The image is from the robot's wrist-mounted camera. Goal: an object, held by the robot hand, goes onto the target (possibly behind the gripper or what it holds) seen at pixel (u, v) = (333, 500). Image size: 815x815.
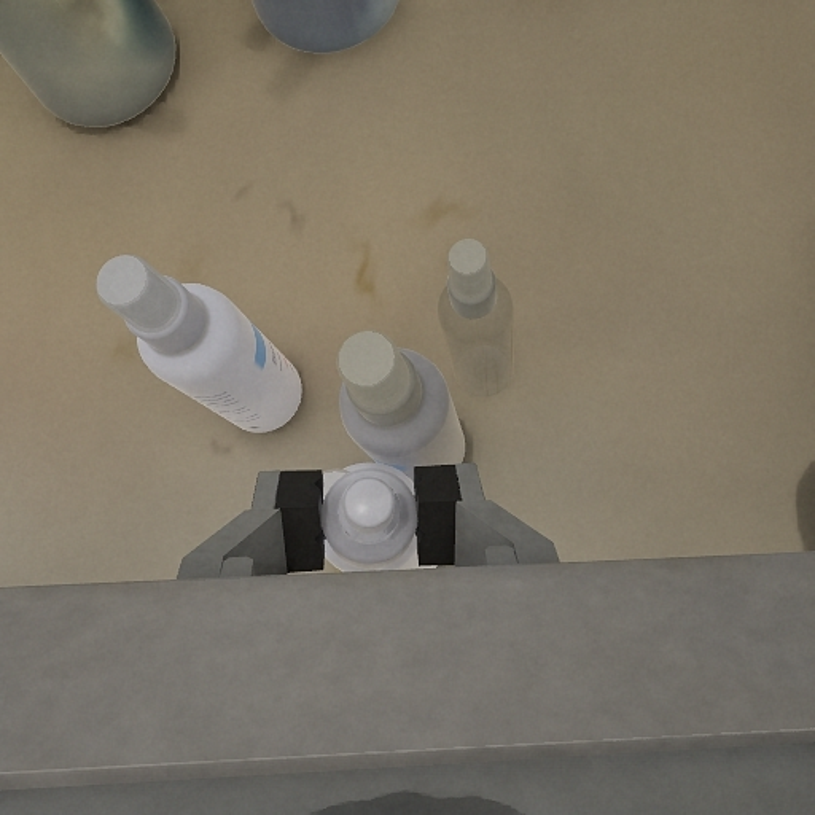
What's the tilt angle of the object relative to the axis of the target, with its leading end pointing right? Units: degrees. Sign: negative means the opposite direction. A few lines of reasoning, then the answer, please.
Leading end at [370, 523]
30 mm back along its center line: [368, 504]
If it were straight, that would be at [343, 510]
The difference has a component of 24.5 px right
At about 4.81 px/mm, that's 24.5 / 4.81 = 5.1 mm
Its rear end leans asin(5.1 / 30) = 10° that way, so its leading end points left
Final answer: -10
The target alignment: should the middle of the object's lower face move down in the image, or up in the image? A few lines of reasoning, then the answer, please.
Leading end at [370, 523], target at [333, 500]
Gap along the axis ≈ 12.3 mm
Pushed straight on, it lands at [378, 527]
Its miss has a component of 27.7 px down in the image
Scale that way ≈ 3.89 px/mm
Offset = 27.7 / 3.89 = 7.1 mm
Final answer: up
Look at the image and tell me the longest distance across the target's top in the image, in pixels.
63 px
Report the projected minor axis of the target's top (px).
60 px
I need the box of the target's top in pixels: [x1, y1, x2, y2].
[303, 469, 364, 532]
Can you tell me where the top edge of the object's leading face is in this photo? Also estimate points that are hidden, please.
[370, 478]
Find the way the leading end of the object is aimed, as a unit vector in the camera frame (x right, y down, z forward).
[-0.04, 0.27, 0.96]
